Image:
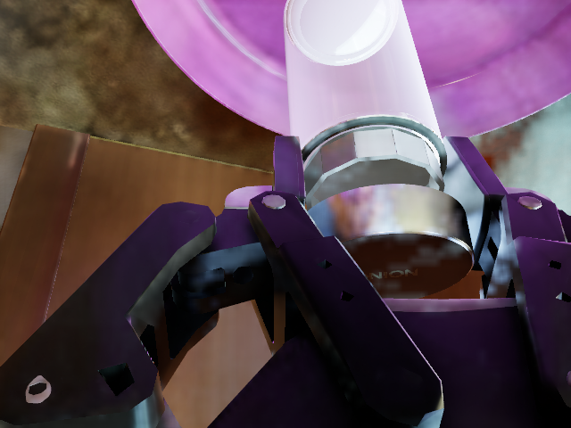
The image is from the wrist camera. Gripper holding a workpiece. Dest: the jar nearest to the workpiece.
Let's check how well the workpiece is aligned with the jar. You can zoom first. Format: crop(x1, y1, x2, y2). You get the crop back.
crop(270, 100, 510, 340)
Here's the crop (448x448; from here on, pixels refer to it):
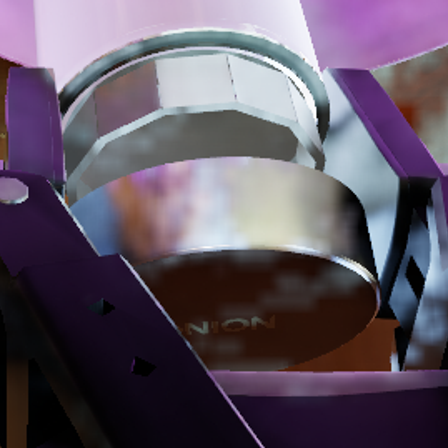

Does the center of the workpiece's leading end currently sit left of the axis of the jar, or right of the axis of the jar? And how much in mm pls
0.1 mm right

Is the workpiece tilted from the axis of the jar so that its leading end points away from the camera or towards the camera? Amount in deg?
7.4 deg towards

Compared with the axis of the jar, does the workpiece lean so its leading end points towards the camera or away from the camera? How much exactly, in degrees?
7.4 deg towards

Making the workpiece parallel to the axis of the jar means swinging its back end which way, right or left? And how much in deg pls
2.6 deg right

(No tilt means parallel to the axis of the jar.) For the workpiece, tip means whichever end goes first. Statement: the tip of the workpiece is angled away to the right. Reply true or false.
true
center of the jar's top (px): (194, 192)
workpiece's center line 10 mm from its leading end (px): (211, 306)
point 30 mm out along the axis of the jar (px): (226, 375)
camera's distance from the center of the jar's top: 15.5 cm
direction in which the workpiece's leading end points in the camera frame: [-0.02, -0.86, 0.50]
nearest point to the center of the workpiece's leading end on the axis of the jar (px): (203, 242)
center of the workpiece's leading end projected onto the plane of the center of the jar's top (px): (195, 190)
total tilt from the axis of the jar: 7.9 deg
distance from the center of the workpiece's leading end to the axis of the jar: 0.3 mm
